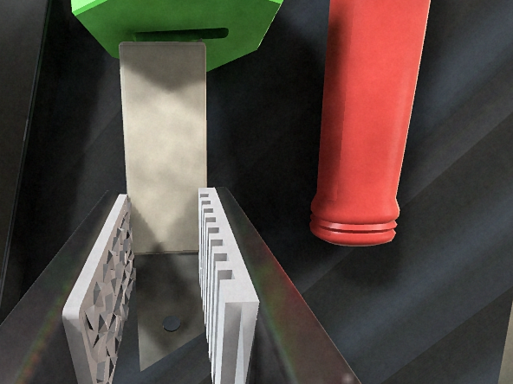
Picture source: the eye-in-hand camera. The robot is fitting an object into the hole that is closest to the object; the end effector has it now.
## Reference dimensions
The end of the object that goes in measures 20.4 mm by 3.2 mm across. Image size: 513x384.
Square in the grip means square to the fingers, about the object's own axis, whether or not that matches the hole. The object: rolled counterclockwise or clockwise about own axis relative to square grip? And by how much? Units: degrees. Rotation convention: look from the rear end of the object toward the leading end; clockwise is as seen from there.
3° clockwise
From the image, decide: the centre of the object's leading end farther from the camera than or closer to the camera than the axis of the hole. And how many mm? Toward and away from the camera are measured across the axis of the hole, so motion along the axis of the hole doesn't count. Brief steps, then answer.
Leading end at (164, 37), hole at (179, 35)
Gap along the axis ≈ 1.6 mm
Pushed straight in, it lands at (163, 29)
Its miss has a component of 6.2 px closer to the camera
Scale that way ≈ 1.9 px/mm
Offset = 6.2 / 1.9 = 3.3 mm
Answer: 3.3 mm closer
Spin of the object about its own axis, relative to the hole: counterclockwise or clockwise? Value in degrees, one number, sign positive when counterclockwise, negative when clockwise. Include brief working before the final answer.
Across its leading end, its midline runs from (122, 35) to (204, 38)
Matched to the hole, that would run from (123, 38) to (205, 35)
So it's rolled about 8° clockwise
Answer: -8
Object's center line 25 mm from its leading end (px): (164, 149)
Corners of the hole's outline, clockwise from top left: (129, 32), (229, 27), (227, 38), (135, 42)
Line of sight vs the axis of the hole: 68°
